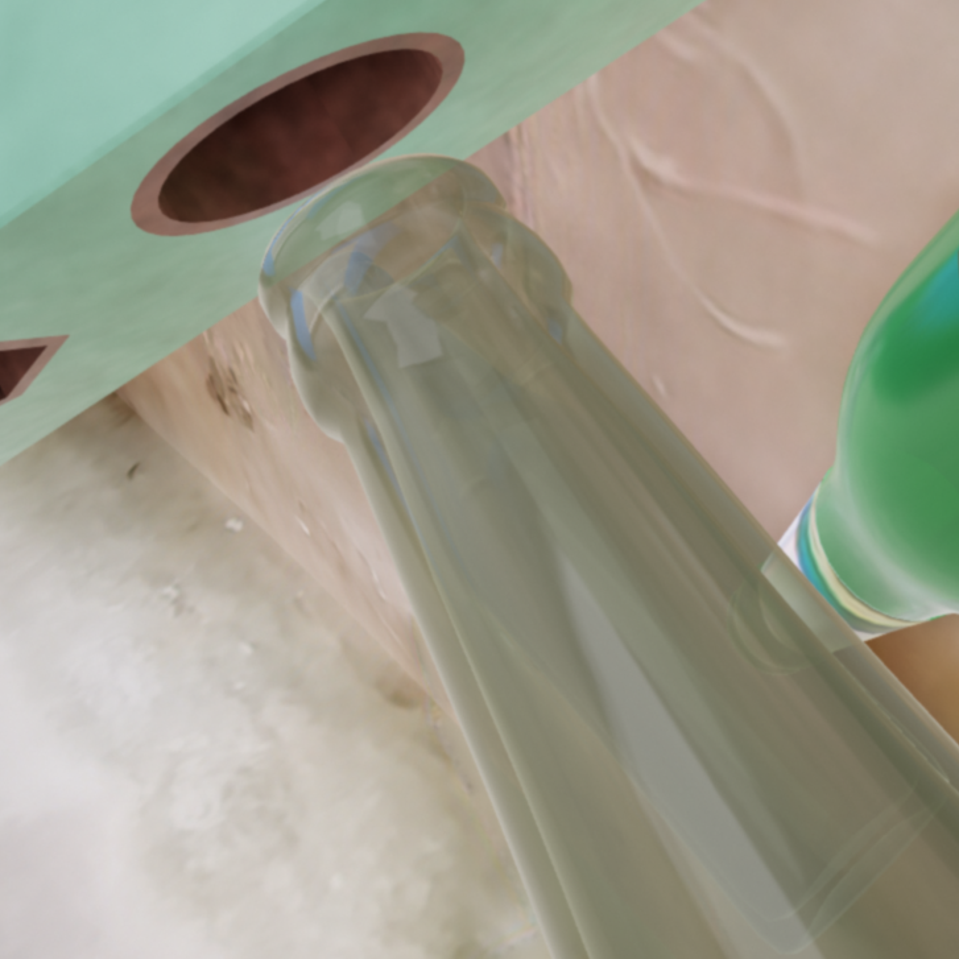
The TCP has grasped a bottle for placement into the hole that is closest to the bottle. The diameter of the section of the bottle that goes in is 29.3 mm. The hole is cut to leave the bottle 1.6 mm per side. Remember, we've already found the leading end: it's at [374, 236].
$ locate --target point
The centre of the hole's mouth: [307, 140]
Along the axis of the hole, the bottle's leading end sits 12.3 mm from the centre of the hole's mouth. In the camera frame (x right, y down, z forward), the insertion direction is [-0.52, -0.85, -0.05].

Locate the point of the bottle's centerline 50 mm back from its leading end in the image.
[628, 640]

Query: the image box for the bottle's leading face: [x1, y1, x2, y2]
[253, 145, 485, 316]

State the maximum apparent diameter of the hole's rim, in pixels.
315 px

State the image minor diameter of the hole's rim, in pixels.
102 px

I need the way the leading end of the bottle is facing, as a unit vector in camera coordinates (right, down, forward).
[-0.55, -0.79, 0.29]

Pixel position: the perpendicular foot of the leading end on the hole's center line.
[370, 240]

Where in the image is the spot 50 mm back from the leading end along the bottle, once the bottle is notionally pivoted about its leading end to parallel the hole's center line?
[622, 635]

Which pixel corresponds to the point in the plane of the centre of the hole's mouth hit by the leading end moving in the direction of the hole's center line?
[312, 135]

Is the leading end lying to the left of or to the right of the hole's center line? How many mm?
right, 1 mm

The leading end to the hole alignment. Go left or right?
left

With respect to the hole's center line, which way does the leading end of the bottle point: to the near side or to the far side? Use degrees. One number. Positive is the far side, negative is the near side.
+20

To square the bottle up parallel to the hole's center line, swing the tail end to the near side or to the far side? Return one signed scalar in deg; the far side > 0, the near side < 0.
+20
